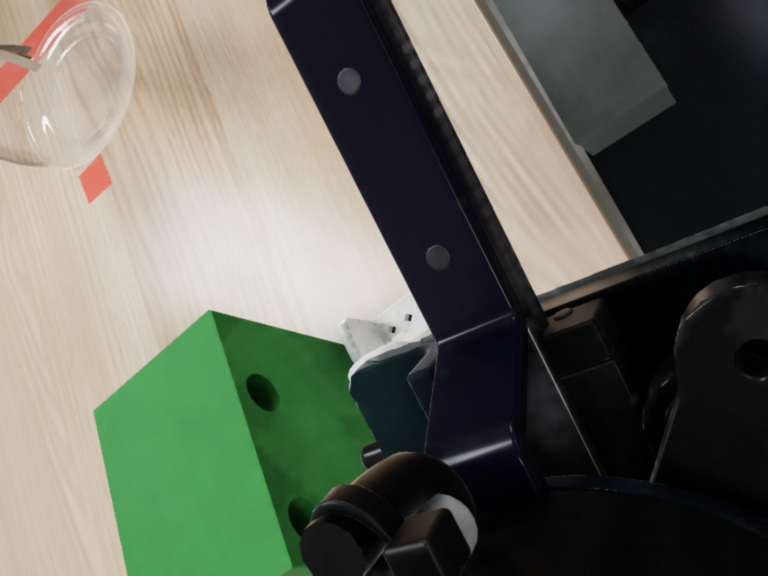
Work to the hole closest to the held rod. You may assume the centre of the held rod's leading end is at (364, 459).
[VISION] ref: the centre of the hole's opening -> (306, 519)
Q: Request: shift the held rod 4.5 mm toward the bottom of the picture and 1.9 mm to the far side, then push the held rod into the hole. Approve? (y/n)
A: No. Swing the held rod's back end 13° toward the top of the picture, pivoting on its leading end. Then make that move, and push it straight in.
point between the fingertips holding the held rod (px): (695, 344)
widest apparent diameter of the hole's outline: 49 px
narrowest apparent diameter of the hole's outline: 29 px
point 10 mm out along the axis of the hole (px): (331, 502)
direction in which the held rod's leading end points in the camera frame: [-0.83, 0.37, 0.43]
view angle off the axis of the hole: 53°
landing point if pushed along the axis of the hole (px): (294, 507)
